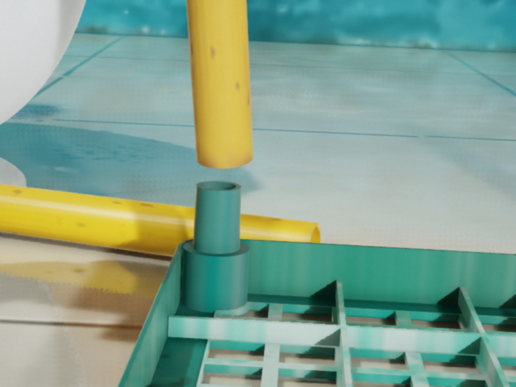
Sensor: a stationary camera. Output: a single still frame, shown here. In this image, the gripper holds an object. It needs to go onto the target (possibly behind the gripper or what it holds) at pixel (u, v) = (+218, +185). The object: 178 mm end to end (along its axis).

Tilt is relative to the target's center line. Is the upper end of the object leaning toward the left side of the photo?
Yes

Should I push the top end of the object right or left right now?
Right

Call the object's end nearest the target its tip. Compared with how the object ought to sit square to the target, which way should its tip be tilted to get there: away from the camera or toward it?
Toward it

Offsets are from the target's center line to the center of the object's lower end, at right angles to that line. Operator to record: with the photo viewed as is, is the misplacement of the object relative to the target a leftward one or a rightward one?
Rightward
